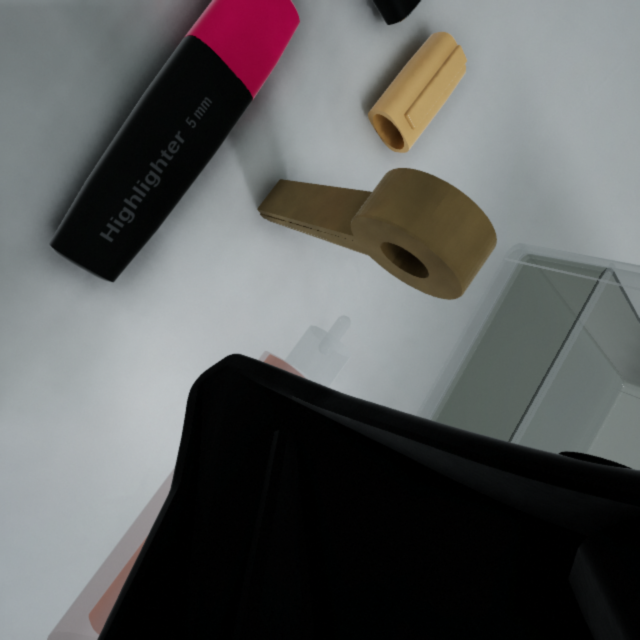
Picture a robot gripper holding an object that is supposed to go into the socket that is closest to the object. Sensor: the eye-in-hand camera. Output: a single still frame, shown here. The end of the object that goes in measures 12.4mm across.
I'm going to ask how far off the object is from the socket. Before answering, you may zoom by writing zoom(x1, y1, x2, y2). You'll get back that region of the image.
zoom(260, 160, 500, 400)
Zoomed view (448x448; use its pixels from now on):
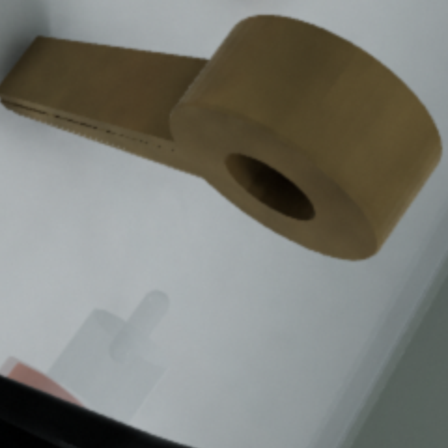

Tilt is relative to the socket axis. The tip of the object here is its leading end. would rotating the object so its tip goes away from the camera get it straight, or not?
no

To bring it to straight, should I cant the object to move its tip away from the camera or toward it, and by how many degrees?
Tip toward the camera, 8°

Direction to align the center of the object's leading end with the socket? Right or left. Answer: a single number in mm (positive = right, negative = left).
+3.3

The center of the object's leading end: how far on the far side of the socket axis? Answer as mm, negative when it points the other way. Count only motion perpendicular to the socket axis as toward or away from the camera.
-3.6

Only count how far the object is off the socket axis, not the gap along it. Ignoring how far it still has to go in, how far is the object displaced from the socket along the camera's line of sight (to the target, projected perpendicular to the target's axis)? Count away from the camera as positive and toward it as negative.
-3.6 mm

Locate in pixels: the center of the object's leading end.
x=164, y=292

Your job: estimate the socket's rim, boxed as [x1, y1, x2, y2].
[224, 153, 314, 220]

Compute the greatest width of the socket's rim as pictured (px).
107

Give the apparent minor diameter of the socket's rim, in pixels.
35

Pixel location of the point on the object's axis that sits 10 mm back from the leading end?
x=120, y=352

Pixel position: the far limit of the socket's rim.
x=258, y=200

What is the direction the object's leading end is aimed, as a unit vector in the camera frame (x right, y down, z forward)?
[0.58, -0.77, 0.26]

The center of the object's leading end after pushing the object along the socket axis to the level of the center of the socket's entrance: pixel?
x=254, y=166
